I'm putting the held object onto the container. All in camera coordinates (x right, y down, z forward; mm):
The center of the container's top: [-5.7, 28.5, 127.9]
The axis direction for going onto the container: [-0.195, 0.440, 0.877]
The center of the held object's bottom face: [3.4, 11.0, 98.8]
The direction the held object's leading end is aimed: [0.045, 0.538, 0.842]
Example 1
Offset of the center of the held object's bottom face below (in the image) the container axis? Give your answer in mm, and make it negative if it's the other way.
-2.6

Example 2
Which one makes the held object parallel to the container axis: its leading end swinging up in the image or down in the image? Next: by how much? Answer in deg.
up, 6 degrees

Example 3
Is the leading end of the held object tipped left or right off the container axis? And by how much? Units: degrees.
right, 14 degrees

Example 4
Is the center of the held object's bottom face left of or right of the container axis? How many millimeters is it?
right, 2.4 mm
